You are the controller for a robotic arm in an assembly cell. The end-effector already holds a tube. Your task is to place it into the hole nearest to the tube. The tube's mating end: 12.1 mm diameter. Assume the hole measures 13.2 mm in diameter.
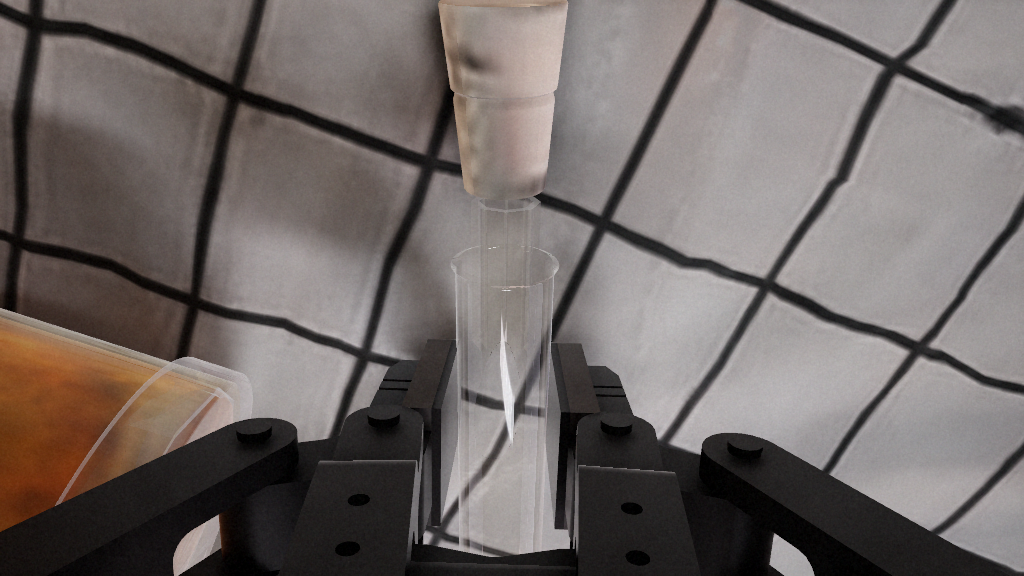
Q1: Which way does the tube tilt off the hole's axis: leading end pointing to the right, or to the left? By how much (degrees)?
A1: right, 1°

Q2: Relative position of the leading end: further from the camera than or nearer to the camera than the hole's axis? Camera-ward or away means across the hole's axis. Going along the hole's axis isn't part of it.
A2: further

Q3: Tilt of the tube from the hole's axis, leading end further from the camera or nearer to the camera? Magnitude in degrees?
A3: further, 1°

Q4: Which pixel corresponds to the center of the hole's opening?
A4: (504, 187)

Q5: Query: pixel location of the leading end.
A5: (506, 201)

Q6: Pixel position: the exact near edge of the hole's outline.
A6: (504, 199)

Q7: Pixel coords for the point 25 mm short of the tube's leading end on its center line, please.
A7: (504, 320)

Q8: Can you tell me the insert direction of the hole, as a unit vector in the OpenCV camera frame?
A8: [0.00, -0.90, -0.44]

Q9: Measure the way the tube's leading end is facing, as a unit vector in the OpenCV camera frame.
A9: [0.02, -0.91, -0.42]

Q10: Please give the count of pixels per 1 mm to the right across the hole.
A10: 5.5

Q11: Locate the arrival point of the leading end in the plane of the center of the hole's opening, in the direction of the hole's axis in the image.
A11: (505, 185)

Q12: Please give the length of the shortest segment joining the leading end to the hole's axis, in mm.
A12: 1.6 mm
